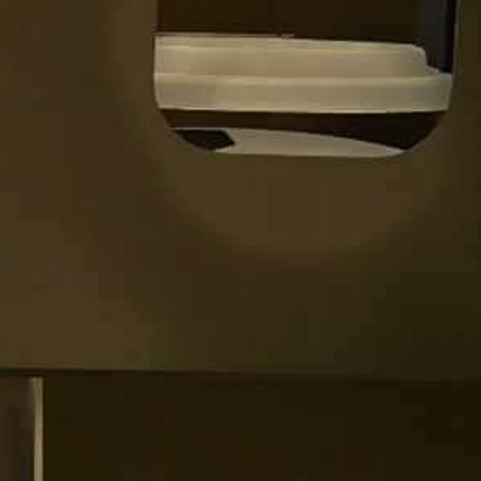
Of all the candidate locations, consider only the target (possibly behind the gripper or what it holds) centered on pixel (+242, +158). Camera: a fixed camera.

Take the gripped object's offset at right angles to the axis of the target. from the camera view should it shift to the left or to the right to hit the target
to the right

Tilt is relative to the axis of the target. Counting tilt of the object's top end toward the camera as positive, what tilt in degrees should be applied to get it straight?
6°

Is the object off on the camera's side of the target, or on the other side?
the other side

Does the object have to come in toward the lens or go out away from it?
in
